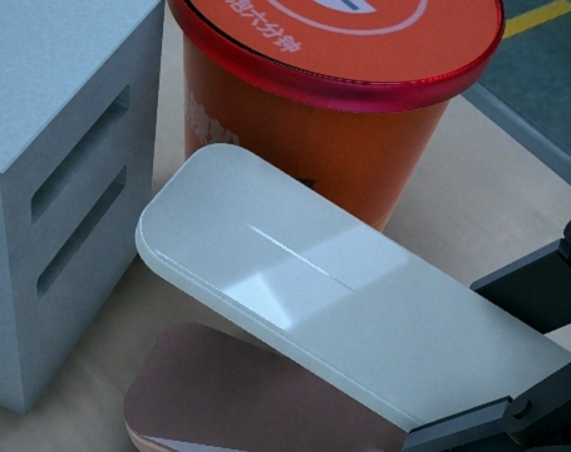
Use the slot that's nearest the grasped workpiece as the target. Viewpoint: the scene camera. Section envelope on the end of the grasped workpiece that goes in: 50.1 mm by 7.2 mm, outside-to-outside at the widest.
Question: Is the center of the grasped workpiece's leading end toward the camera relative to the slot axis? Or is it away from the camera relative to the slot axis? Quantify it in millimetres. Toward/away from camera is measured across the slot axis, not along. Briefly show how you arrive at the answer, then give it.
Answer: Leading end at [168, 184], slot at [84, 149]
Gap along the axis ≈ 25.6 mm
Pushed straight in, it lands at [83, 151]
Its miss has a component of 0.2 px toward the camera
Scale that way ≈ 1.33 px/mm
Offset = 0.2 / 1.33 = 0.2 mm
Answer: 0.2 mm toward

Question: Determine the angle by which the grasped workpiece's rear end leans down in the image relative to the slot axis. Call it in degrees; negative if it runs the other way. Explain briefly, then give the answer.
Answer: Leading end at [168, 184]
50 mm back along its center line: [323, 281]
If it were straight, that would be at [338, 251]
The difference has a component of 34.1 px down in the image
At about 3.7 px/mm, that's 34.1 / 3.7 = 9.2 mm
Its rear end leans asin(9.2 / 50) = 11° that way, so its leading end points up in the image
Answer: 11

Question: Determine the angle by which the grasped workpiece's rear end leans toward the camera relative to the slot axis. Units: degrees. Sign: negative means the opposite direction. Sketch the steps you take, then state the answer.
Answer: If it were straight, the grasped workpiece would be seen about 75° from end-on
It's seen about 79° from end-on
Its rear end leans 79 - 75 = 4° away from the camera, so its leading end points toward the camera
Answer: -4

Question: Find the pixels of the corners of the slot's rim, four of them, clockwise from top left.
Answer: [130, 80], [129, 108], [32, 226], [30, 198]

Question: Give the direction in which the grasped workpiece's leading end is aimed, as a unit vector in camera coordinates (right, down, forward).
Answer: [-0.85, -0.53, 0.01]

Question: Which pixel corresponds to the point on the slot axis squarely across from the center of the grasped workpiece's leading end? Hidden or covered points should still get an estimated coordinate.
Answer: [168, 182]
